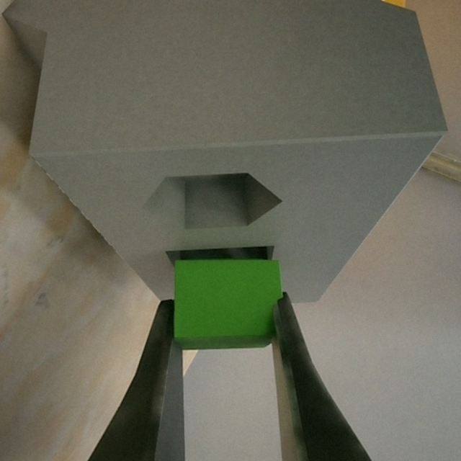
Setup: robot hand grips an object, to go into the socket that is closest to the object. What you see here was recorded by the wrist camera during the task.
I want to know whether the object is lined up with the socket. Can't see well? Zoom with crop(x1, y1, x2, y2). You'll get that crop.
crop(100, 210, 290, 400)
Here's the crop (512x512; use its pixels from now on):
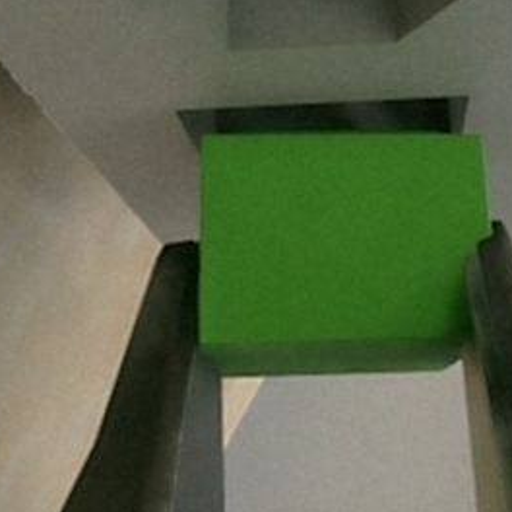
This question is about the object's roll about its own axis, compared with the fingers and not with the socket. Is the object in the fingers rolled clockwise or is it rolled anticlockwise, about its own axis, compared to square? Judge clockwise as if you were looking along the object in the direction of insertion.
clockwise
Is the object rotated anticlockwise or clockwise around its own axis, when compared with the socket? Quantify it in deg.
clockwise, 9°
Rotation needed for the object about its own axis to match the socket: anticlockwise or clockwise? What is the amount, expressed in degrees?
anticlockwise, 9°
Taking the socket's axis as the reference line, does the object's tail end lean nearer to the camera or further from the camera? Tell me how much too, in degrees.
nearer, 1°
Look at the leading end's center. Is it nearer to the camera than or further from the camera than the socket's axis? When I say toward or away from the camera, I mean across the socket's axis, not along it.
nearer
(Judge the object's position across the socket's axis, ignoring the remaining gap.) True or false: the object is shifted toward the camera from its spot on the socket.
True
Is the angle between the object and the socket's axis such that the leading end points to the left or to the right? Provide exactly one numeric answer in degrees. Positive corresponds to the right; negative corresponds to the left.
0
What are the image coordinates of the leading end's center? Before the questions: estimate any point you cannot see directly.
(329, 162)
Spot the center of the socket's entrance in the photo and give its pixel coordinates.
(329, 145)
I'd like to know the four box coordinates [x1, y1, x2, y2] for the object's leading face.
[221, 128, 454, 191]
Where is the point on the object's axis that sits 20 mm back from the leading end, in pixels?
(335, 326)
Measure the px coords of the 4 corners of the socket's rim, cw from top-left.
(173, 109), (469, 95), (454, 175), (216, 186)
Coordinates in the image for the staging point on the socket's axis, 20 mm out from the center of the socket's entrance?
(334, 306)
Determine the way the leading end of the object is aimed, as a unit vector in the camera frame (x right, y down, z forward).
[-0.04, -0.93, 0.38]
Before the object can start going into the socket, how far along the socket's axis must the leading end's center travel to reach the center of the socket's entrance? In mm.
3 mm
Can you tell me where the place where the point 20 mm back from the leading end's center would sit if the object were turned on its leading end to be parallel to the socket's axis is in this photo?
(334, 326)
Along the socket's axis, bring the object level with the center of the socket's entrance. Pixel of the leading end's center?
(328, 142)
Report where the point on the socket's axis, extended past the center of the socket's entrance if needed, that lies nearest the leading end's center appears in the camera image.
(329, 165)
